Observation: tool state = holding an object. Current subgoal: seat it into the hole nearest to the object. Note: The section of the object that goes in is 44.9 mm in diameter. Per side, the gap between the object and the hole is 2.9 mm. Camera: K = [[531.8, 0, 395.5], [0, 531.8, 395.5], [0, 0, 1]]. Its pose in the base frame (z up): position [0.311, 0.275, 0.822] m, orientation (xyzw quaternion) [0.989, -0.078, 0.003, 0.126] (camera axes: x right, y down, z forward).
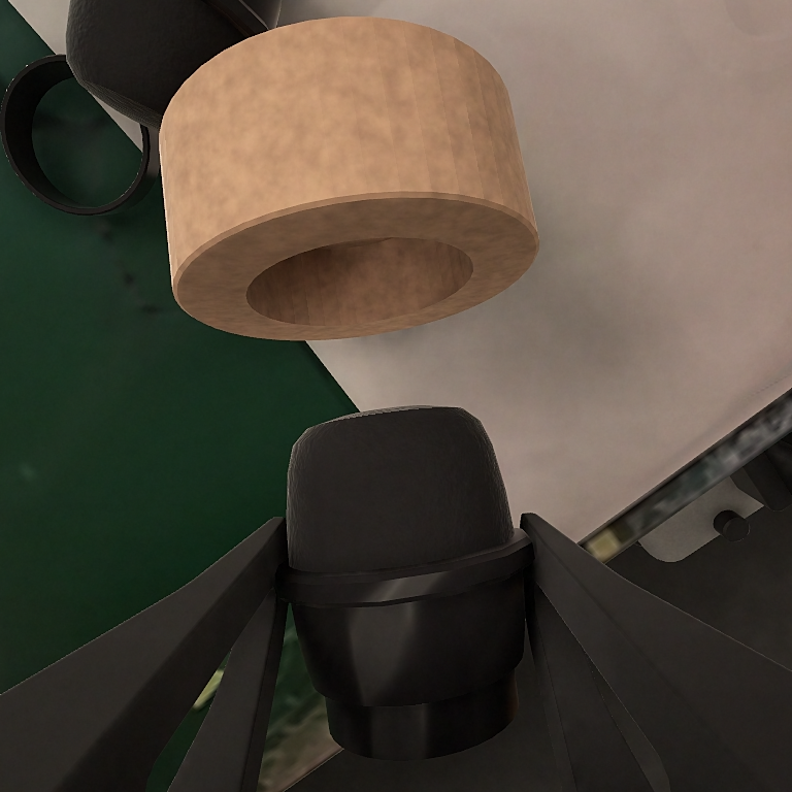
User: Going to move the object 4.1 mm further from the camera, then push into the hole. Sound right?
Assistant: Yes. It's already straight, so go ahead.

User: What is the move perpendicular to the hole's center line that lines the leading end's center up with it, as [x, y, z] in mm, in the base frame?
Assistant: [-1.0, -1.6, -3.7]

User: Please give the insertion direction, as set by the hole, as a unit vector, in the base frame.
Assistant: [0.00, 0.92, -0.39]

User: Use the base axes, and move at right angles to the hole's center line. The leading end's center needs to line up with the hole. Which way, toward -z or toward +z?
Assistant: -z
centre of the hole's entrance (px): (361,290)
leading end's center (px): (384,411)
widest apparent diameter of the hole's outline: 229 px
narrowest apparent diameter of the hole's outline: 82 px
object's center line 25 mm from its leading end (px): (400,531)
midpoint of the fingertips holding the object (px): (404,538)
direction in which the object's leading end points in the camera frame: [-0.13, -0.98, 0.13]
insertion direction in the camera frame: [-0.15, -0.98, 0.15]
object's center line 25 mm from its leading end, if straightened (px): (402,531)
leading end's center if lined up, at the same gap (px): (380,414)
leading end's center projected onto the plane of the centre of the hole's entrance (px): (364,283)
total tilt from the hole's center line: 2°
